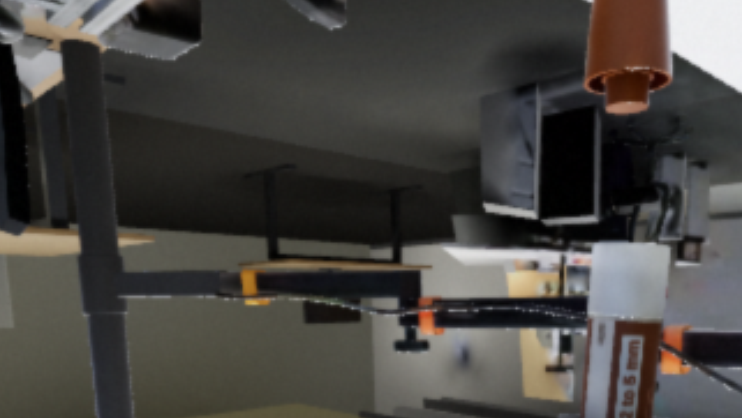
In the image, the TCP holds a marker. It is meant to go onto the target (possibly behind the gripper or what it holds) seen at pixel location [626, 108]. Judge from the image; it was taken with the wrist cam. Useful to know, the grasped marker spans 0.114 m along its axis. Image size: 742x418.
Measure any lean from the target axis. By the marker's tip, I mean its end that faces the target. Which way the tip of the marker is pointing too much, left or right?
It points too much to the right.
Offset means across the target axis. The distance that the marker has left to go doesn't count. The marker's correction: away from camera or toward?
Toward the camera.
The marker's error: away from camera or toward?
Away from the camera.
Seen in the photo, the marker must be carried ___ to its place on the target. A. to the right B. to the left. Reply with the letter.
B
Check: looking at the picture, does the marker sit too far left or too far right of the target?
Too far right
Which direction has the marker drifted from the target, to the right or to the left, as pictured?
It has drifted to the right.
